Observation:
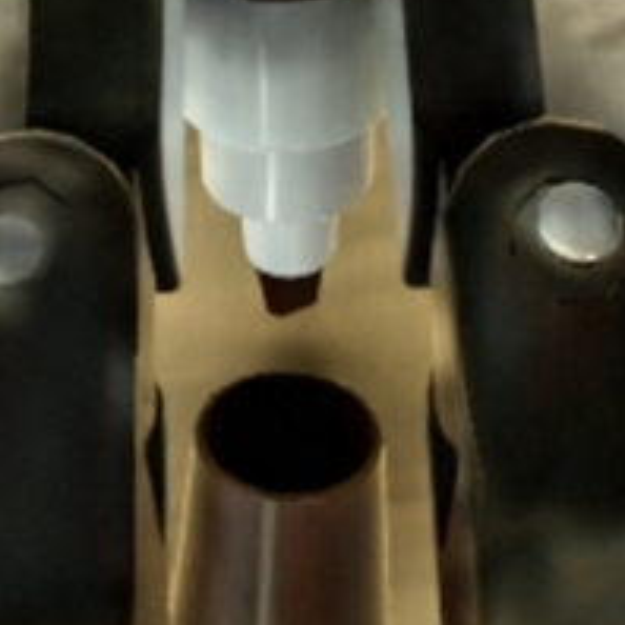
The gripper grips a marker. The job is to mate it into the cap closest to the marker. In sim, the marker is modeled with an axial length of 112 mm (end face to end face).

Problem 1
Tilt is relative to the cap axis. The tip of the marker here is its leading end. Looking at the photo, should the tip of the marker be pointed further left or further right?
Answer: It should be pointed further left.

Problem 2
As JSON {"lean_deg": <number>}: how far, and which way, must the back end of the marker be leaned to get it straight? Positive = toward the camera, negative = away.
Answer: {"lean_deg": -2}

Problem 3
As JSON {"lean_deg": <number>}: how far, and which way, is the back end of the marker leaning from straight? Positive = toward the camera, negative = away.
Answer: {"lean_deg": 2}

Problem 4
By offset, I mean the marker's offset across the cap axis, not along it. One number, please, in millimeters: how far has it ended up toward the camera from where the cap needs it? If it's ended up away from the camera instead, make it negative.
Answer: +4.1 mm
